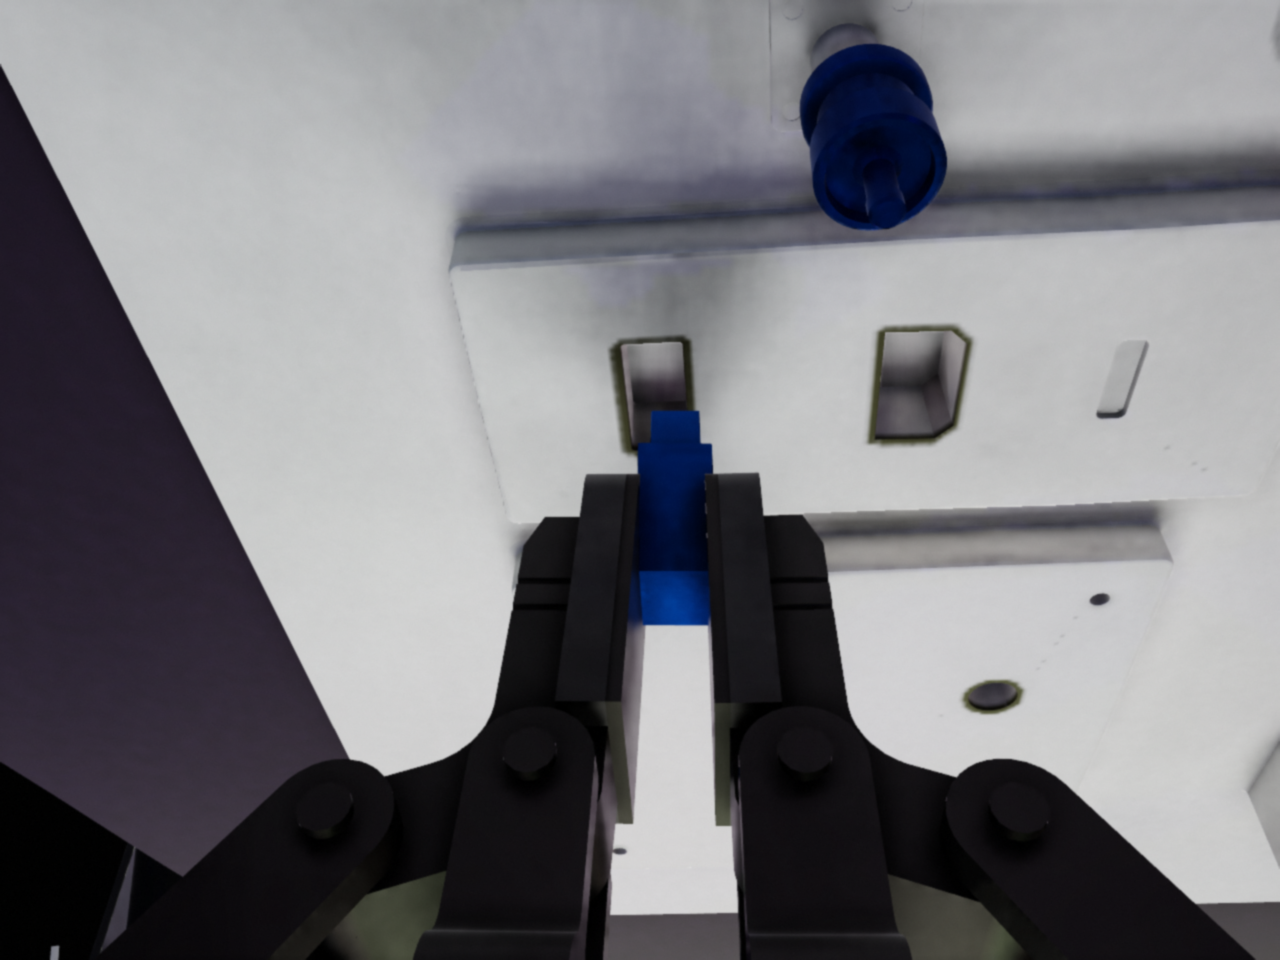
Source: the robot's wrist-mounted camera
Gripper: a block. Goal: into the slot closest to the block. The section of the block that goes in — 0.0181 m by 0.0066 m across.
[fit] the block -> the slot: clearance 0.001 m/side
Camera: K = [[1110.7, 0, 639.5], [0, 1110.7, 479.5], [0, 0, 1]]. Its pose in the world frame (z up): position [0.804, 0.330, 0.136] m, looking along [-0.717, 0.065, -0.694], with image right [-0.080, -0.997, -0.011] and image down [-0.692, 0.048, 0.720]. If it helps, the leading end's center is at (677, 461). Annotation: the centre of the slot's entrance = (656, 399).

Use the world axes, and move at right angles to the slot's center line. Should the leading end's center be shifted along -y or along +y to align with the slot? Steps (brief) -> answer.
Move right ≈ -3.0 mm, along [-0.06, -1.00, 0.00]
Move farther from the camera ≈ -2.9 mm, along [-1.00, 0.06, 0.00]
y: -3.0 × -1.0 + -2.9 × 0.06 = 2.8 mm
=> +y

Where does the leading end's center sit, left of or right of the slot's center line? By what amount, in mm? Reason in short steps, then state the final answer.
Leading end at (677, 461), slot at (656, 399)
Gap along the axis ≈ 9.7 mm
Pushed straight in, it lands at (677, 414)
Its miss has a component of 20.9 px right
Scale that way ≈ 6.97 px/mm
Offset = 20.9 / 6.97 = 3.0 mm
=> right, 3.0 mm

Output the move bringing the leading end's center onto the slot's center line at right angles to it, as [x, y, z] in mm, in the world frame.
[3.1, 2.8, 0.0]

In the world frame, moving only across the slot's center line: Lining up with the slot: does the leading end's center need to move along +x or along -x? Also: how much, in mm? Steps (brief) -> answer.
Move right ≈ -3.0 mm, along [-0.06, -1.00, 0.00]
Move farther from the camera ≈ -2.9 mm, along [-1.00, 0.06, 0.00]
x: -3.0 × -0.06 + -2.9 × -1.0 = 3.1 mm
=> +x, 3.1 mm

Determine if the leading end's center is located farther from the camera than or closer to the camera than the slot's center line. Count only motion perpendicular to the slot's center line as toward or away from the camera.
farther

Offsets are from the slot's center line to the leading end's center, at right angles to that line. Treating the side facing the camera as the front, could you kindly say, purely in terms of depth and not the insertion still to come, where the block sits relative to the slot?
Behind it

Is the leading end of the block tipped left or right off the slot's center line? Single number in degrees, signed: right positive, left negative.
1

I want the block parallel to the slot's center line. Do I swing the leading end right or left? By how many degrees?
left, 1°

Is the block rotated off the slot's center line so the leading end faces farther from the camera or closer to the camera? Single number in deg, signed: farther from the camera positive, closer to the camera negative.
6

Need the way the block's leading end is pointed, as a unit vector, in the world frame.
[-0.10, -0.01, -1.00]

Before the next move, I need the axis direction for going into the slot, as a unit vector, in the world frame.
[0.00, 0.00, -1.00]
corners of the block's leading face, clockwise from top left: (651, 410), (699, 409), (702, 509), (658, 510)
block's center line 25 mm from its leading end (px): (678, 593)
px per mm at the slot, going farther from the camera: 5.2
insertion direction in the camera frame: [0.01, -0.72, 0.69]
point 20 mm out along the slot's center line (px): (655, 502)
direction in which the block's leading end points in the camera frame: [0.02, -0.65, 0.76]
